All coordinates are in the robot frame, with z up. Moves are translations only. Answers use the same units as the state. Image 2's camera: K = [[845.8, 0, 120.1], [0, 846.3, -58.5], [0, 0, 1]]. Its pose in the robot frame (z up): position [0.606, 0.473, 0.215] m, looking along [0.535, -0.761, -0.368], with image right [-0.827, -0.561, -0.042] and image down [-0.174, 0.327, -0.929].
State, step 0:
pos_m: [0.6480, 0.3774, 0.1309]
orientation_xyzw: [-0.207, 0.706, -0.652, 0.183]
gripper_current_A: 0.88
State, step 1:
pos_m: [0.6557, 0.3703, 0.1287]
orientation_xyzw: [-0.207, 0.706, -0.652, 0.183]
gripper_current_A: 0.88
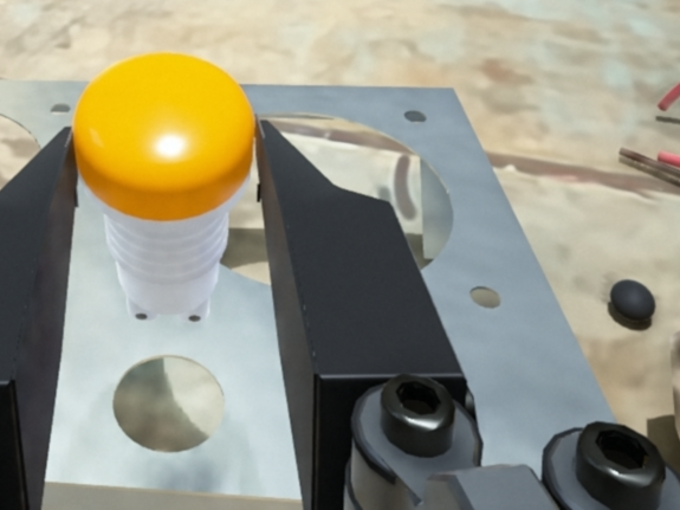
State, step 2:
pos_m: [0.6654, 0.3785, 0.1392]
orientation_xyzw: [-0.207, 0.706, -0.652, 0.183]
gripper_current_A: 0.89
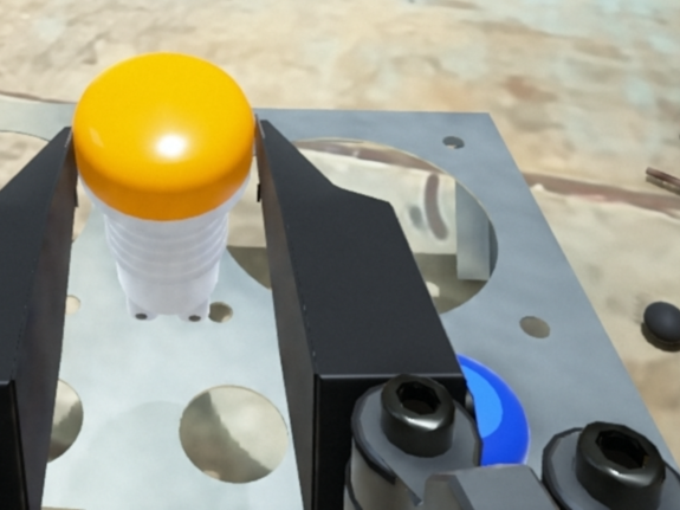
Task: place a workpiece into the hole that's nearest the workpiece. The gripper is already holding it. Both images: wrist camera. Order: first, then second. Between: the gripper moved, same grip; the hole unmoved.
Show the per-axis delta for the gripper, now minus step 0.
[0.0174, 0.0011, 0.0083]
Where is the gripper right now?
[0.6654, 0.3785, 0.1392]
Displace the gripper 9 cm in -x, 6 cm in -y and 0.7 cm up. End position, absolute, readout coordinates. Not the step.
[0.5754, 0.3185, 0.1462]
